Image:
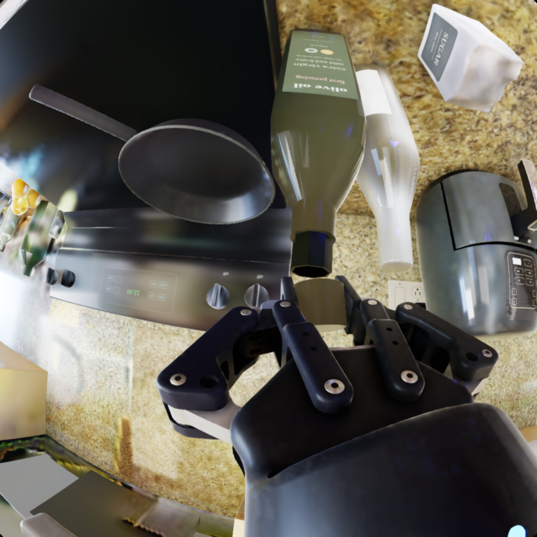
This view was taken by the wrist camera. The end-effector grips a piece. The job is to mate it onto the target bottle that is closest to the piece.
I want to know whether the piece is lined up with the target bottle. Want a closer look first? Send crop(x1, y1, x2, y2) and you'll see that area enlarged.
crop(260, 250, 380, 370)
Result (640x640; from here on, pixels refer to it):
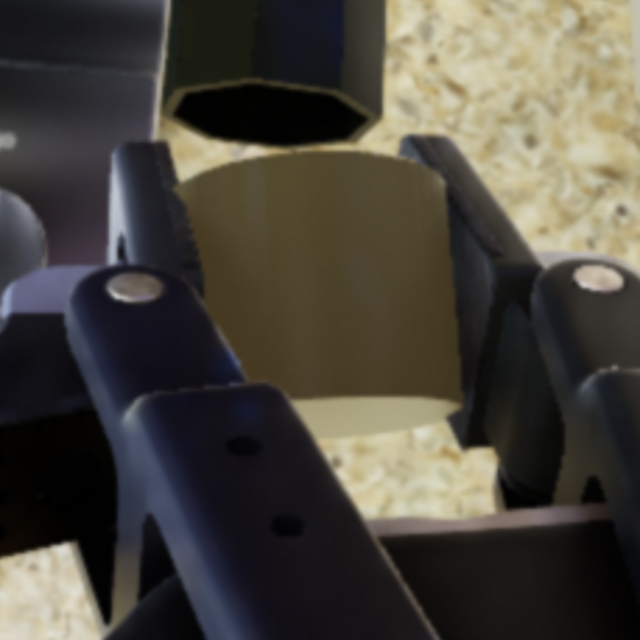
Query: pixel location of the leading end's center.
(303, 195)
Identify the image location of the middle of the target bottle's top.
(269, 117)
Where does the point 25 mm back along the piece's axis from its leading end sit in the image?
(316, 417)
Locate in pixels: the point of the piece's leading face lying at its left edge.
(161, 203)
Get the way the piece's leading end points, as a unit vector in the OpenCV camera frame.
[-0.01, -0.93, 0.37]
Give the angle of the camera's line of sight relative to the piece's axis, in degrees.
73°
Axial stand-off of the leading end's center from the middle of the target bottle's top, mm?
11 mm
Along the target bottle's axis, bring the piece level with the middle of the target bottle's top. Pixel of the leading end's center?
(309, 105)
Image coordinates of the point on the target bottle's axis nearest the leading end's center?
(262, 204)
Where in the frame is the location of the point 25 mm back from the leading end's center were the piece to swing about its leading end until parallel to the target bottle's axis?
(285, 418)
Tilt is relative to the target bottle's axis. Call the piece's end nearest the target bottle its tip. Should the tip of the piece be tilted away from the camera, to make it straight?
No
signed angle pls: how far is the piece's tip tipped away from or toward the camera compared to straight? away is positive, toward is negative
+2°
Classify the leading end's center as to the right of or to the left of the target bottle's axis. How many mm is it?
Right, 5 mm
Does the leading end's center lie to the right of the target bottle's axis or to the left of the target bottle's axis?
Right
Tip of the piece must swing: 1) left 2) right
2
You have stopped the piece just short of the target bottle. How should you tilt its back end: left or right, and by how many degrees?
Left, 8°
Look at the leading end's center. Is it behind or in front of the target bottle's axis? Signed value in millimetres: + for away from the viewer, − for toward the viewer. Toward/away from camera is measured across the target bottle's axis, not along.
-5
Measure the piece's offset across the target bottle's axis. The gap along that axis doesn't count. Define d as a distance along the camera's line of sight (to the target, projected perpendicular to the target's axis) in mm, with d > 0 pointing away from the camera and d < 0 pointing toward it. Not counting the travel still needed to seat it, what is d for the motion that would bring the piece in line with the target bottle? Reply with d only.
5
